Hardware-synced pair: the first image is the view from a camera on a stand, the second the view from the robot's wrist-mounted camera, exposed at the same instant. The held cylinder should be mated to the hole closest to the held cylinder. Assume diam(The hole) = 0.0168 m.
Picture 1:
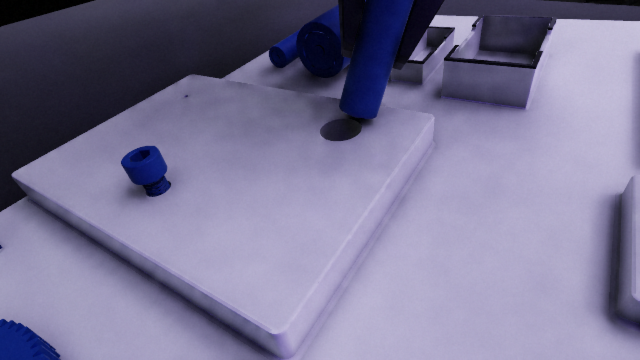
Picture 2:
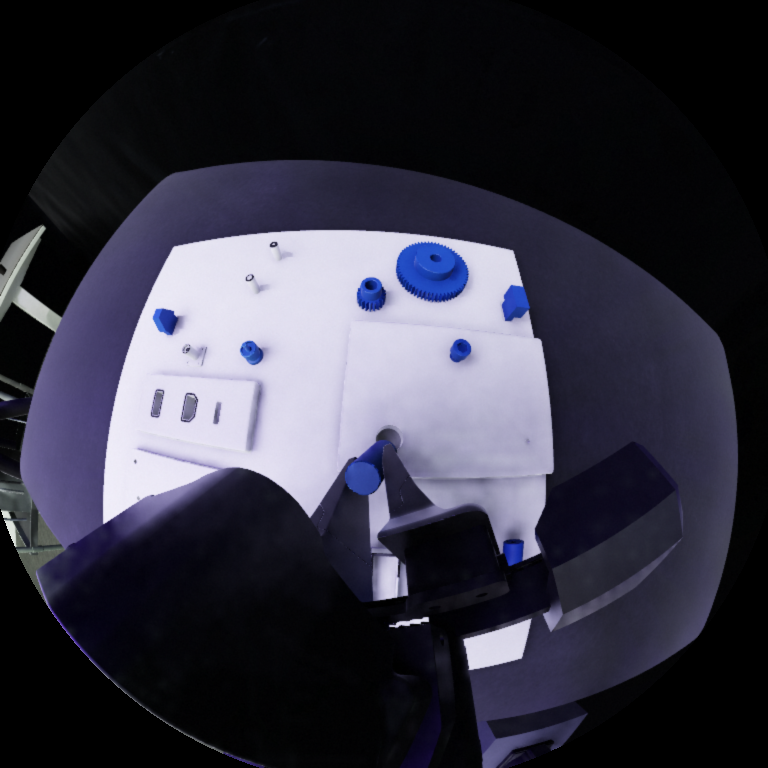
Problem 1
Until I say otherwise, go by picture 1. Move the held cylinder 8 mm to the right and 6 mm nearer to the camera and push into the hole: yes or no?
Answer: No. That move goes the wrong way. Tilt the held cylinder's rear end 20° to the left and 9° nearer to the camera, pivoting on its bottom. Move the held cylinder 8 mm to the left and 6 mm nearer to the camera. Then push it straight in.
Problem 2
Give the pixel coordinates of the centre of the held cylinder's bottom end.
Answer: [357, 111]
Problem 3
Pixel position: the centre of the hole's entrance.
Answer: [340, 129]
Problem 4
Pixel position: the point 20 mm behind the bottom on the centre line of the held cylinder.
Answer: [371, 62]
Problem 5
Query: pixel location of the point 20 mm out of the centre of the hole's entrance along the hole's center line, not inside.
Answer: [335, 83]
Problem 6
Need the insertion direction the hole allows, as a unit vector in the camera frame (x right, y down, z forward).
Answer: [0.14, 0.76, 0.63]
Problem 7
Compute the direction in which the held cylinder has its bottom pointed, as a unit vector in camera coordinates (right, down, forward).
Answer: [-0.21, 0.83, 0.51]
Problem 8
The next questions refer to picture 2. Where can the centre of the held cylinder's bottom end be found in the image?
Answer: [384, 452]
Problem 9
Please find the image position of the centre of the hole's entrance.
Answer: [389, 438]
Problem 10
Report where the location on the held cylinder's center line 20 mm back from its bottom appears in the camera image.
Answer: [376, 461]
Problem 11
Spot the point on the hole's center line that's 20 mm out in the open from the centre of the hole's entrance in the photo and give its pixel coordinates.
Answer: [392, 434]
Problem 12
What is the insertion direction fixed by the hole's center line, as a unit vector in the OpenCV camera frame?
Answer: [-0.04, 0.30, 0.95]
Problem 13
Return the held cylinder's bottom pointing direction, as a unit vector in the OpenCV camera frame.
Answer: [0.19, 0.01, 0.98]
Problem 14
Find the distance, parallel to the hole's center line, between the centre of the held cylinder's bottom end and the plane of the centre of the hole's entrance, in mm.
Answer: 4 mm
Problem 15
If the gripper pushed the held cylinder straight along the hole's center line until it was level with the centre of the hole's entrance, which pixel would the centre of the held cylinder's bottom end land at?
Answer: [383, 453]
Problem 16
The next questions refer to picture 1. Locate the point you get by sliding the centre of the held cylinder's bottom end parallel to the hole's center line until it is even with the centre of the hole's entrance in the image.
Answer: [358, 119]
